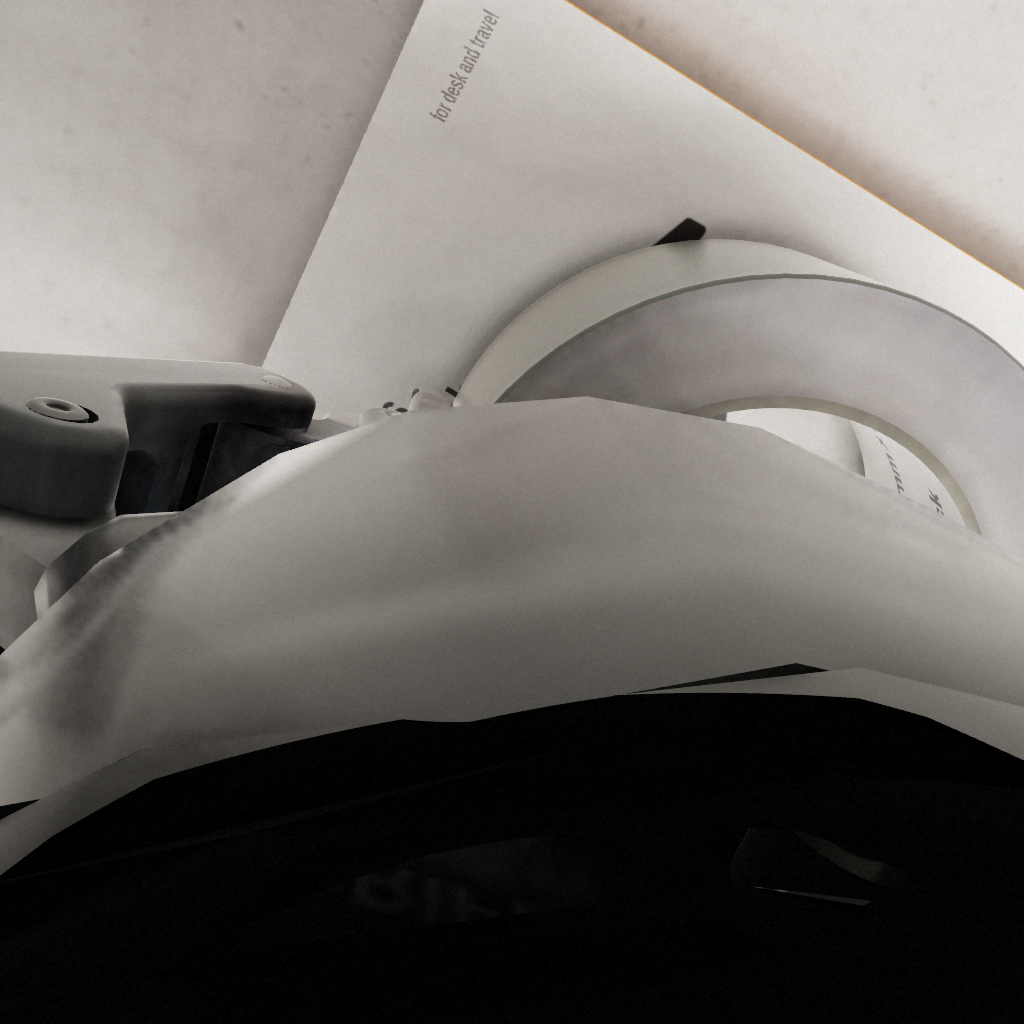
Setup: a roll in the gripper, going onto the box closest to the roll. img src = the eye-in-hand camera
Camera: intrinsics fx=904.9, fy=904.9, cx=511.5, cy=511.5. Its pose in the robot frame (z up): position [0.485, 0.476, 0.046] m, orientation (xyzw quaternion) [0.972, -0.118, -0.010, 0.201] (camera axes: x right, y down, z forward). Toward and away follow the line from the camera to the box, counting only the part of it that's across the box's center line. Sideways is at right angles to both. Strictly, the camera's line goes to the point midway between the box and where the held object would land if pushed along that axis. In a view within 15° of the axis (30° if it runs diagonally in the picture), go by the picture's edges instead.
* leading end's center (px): (692, 512)
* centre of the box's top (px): (713, 464)
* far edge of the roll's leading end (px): (807, 698)
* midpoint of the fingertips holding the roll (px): (487, 473)
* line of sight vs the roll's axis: 25°
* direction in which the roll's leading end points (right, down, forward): [-0.01, -0.38, 0.92]
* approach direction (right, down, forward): [-0.03, -0.39, 0.92]
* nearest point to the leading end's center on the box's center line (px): (717, 469)
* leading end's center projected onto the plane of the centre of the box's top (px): (690, 506)

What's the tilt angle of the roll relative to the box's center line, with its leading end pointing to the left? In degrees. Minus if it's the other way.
0

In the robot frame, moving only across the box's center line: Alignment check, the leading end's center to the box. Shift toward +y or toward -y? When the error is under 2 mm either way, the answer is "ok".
+y

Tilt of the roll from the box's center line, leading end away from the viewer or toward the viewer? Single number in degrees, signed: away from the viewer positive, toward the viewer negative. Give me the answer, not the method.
1

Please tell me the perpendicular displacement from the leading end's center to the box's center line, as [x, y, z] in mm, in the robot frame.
[6.7, 8.7, 0.0]

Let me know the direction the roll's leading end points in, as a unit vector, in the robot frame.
[0.01, -0.01, -1.00]

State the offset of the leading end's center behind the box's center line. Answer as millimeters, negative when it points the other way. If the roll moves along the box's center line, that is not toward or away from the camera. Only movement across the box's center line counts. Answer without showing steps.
6.0
